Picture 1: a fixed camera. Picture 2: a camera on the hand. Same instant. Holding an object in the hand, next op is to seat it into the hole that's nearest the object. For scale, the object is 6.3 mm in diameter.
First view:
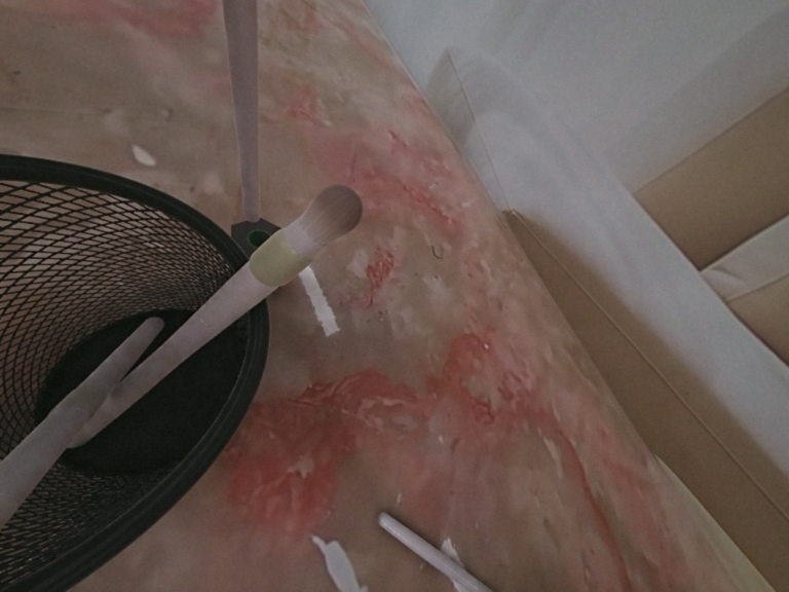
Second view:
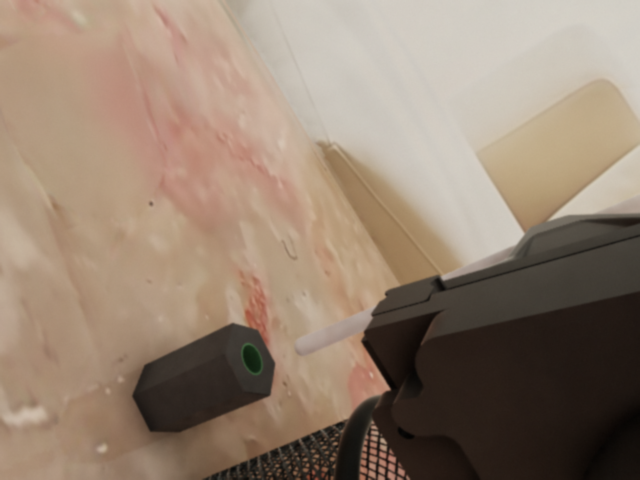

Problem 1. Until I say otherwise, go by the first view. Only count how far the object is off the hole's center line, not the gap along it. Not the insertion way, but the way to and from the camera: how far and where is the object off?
2.7 mm too close to the camera
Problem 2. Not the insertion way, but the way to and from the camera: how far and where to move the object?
2.7 mm farther from the camera
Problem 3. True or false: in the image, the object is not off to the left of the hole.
False
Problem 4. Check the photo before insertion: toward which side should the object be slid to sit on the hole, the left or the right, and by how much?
The right, 3.1 mm
